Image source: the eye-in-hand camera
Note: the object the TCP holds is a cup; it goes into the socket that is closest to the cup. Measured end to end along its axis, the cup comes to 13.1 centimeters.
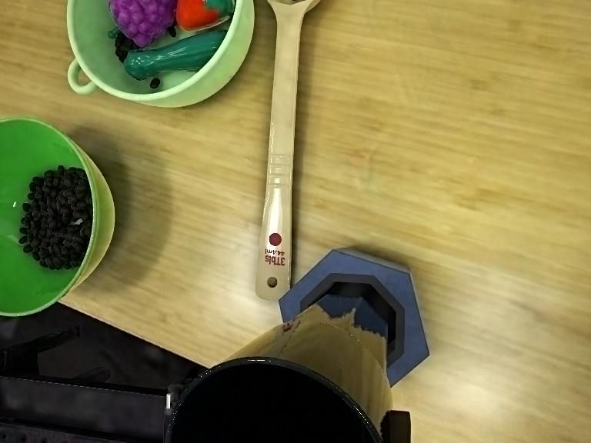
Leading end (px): (344, 336)
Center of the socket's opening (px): (350, 326)
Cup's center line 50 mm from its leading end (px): (326, 370)
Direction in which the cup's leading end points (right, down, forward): [0.29, -0.08, 0.95]

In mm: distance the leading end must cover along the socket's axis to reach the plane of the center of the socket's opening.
Can't tell exactly from nearly end-on: roughly 7 to 38 mm. A look from the side would settle it.
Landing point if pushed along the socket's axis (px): (351, 326)

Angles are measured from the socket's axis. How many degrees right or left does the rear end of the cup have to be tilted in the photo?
2° right.

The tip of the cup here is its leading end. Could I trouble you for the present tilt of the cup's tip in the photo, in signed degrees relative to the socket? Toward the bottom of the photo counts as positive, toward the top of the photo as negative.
-7°

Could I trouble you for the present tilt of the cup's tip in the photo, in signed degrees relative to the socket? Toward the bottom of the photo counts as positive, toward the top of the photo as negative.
-7°
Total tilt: 7°
